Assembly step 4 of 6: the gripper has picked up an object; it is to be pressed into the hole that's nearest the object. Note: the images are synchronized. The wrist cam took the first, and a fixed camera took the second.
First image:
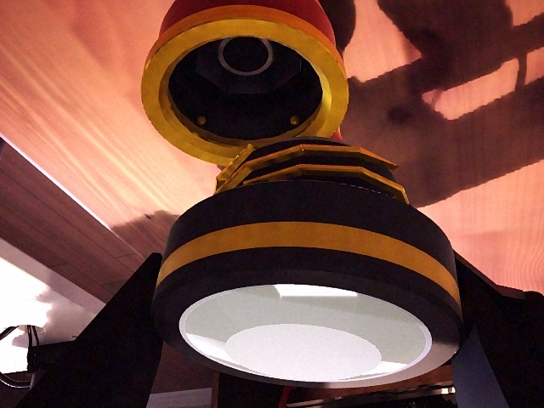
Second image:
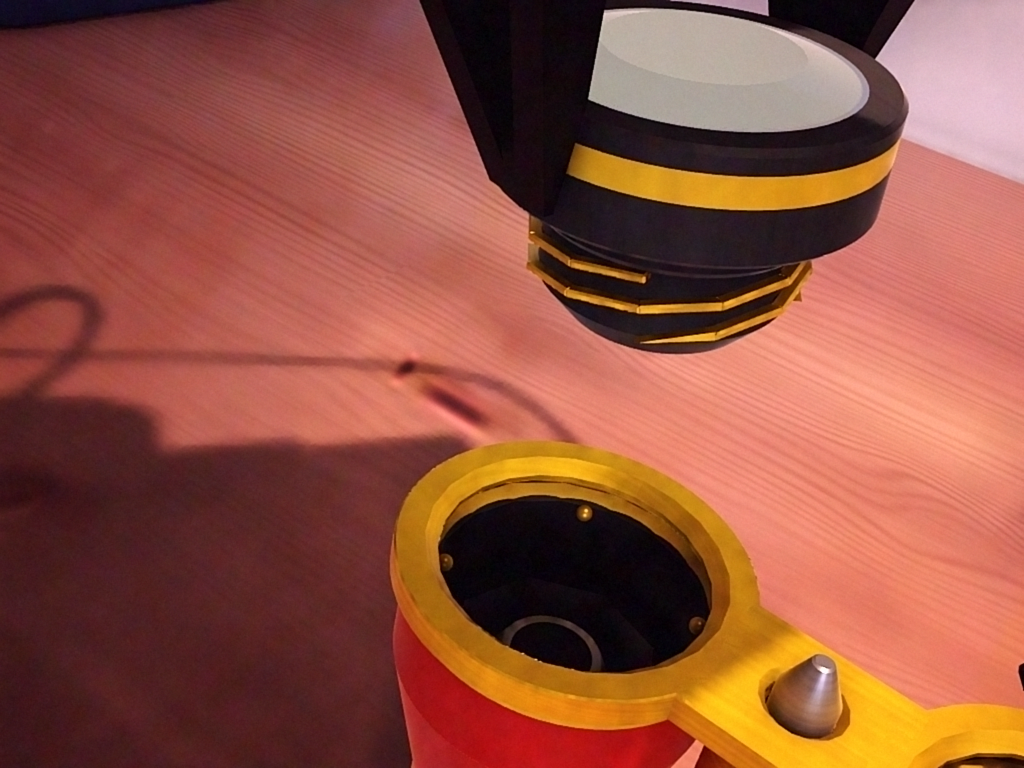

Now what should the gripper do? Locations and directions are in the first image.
Swing the object's tail end 6° to the right and 2° away from the viewer, pivoting on its leading end. Shift the object 15 mm to the left and 11 mm away from the viewer. Then slide it straight in.
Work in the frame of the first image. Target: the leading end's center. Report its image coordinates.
[311, 180]
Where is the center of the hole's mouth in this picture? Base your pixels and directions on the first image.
[245, 105]
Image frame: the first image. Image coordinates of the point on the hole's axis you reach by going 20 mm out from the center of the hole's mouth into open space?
[244, 165]
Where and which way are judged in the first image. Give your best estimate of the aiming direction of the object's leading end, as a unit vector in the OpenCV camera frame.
[0.09, -0.81, 0.58]
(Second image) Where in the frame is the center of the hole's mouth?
[579, 554]
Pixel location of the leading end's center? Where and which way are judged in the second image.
[656, 301]
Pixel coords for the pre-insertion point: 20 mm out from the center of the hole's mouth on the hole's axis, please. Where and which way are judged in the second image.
[610, 445]
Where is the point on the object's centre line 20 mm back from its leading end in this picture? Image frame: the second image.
[679, 173]
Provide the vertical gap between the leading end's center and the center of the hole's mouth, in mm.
33
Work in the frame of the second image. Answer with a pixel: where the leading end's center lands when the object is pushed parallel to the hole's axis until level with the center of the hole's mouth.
[604, 480]
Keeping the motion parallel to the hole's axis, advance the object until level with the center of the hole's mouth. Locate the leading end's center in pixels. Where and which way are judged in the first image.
[304, 71]
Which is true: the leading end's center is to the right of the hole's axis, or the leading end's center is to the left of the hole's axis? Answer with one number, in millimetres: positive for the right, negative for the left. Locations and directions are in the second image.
1
